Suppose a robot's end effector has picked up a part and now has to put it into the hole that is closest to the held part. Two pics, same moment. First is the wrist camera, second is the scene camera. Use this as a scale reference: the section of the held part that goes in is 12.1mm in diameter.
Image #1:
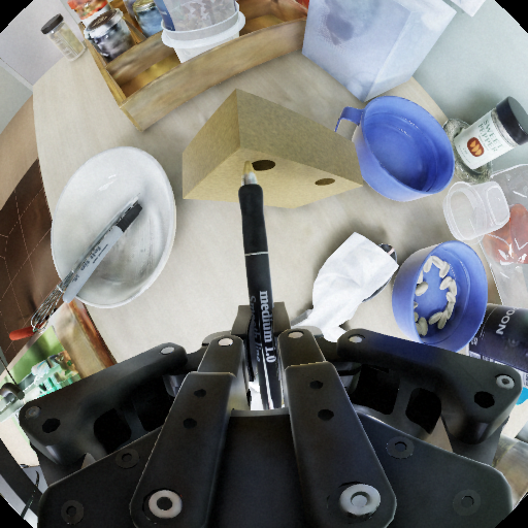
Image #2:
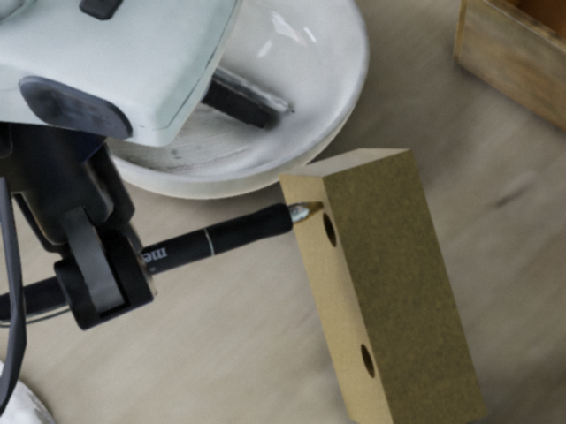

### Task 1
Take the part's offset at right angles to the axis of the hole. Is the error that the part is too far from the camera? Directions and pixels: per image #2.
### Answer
No
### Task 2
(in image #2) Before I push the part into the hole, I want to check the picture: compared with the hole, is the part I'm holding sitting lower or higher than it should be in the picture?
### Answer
higher
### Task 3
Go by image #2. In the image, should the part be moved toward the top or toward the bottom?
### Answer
Bottom
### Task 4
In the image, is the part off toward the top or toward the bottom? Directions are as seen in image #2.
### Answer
Top
